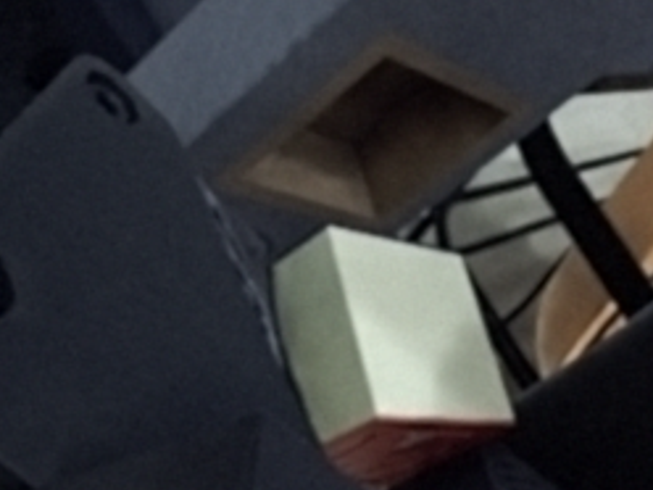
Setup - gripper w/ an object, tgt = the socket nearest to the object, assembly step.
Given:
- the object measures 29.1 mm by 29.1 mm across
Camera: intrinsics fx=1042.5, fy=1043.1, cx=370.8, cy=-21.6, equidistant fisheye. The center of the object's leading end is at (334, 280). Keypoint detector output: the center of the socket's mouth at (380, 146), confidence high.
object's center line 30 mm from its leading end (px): (381, 459)
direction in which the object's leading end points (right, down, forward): [-0.24, -0.73, 0.64]
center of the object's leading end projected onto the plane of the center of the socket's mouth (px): (305, 189)
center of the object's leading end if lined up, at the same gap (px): (414, 237)

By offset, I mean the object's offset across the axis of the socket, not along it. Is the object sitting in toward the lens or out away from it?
out

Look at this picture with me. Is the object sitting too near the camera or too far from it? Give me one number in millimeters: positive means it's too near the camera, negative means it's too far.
-5.2 mm

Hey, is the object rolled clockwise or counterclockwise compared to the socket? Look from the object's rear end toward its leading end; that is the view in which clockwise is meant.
counterclockwise

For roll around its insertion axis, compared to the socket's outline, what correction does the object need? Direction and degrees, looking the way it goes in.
Clockwise 3°

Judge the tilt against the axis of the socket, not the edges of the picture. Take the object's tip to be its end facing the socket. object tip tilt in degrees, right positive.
3

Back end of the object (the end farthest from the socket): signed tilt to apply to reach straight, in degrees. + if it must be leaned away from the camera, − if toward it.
-2°

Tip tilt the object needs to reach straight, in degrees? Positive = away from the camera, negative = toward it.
+2°
